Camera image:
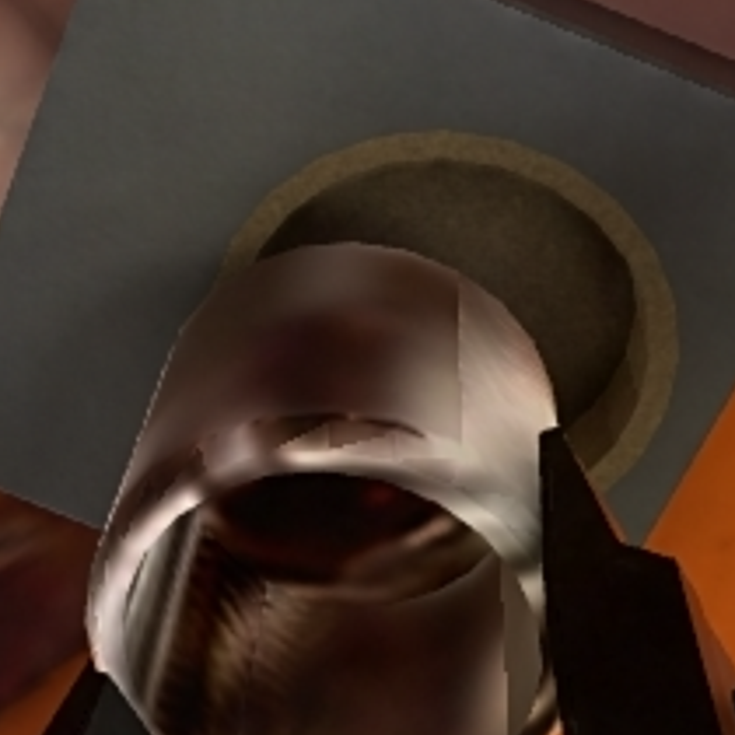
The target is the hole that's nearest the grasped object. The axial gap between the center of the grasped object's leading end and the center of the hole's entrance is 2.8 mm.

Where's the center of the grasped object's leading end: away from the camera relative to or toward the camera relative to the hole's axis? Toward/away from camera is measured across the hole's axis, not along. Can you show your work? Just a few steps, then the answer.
Leading end at (354, 423), hole at (438, 349)
Gap along the axis ≈ 2.8 mm
Pushed straight in, it lands at (356, 412)
Its miss has a component of 68.7 px away from the camera
Scale that way ≈ 6.6 px/mm
Offset = 68.7 / 6.6 = 10.4 mm
Answer: Away
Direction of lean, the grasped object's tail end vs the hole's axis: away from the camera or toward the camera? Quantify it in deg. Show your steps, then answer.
If it were straight, the grasped object would be seen about 31° from end-on
It's seen about 31° from end-on
Its tail end leans 31 - 31 = 0°
Answer: 0°
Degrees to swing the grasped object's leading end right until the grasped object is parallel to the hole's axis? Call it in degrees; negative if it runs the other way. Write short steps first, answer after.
Leading end at (354, 423)
30 mm back along its center line: (337, 559)
If it were straight, that would be at (340, 559)
The difference has a component of 3.3 px left
At about 8.72 px/mm, that's 3.3 / 8.72 = 0.4 mm
Its tail end leans asin(0.4 / 30) = 1° that way, so its leading end points right
Answer: -1
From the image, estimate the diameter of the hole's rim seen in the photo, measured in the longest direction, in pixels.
416 px
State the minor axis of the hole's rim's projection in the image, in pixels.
364 px
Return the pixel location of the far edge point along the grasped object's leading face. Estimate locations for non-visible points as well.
(347, 588)
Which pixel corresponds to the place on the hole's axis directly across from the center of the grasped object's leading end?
(438, 359)
